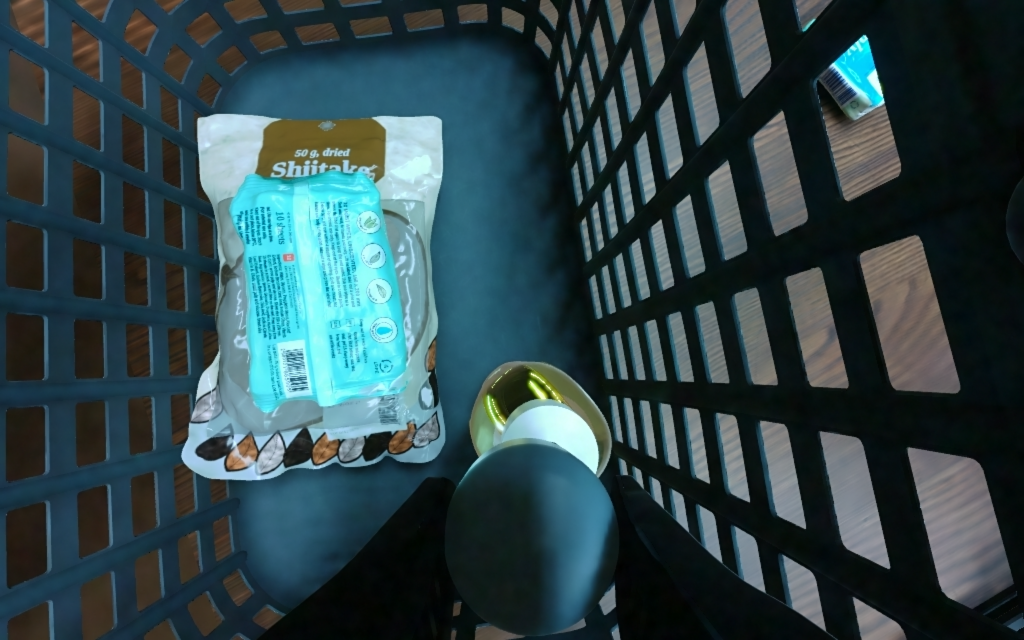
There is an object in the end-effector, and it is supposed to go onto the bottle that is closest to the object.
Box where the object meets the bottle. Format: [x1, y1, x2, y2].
[400, 310, 730, 640]
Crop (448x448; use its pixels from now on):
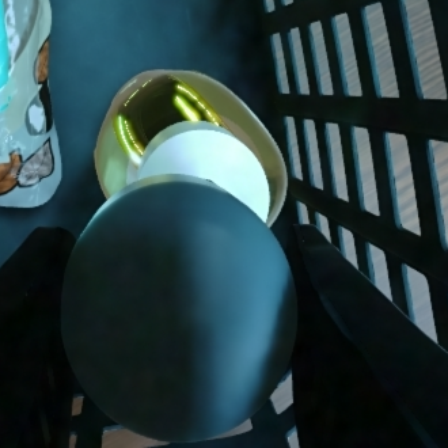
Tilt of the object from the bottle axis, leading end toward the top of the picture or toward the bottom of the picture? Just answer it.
down
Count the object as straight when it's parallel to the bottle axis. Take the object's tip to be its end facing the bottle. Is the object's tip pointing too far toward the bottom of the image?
Yes
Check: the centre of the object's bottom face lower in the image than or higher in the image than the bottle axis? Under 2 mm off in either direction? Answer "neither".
lower
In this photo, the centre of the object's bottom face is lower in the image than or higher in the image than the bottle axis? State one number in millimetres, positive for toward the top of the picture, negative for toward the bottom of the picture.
-9
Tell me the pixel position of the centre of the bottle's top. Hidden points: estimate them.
(202, 198)
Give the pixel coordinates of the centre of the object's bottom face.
(173, 276)
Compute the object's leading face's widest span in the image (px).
214 px
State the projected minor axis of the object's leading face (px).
197 px
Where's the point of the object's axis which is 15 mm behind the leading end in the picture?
(176, 297)
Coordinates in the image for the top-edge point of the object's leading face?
(172, 173)
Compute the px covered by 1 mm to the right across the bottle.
4.9
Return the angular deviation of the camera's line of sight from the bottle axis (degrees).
12°
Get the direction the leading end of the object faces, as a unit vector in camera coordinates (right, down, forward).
[0.00, 0.23, 0.97]
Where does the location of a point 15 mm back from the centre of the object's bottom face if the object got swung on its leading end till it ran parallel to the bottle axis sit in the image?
(176, 310)
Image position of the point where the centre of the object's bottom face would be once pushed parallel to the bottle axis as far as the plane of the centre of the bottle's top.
(170, 244)
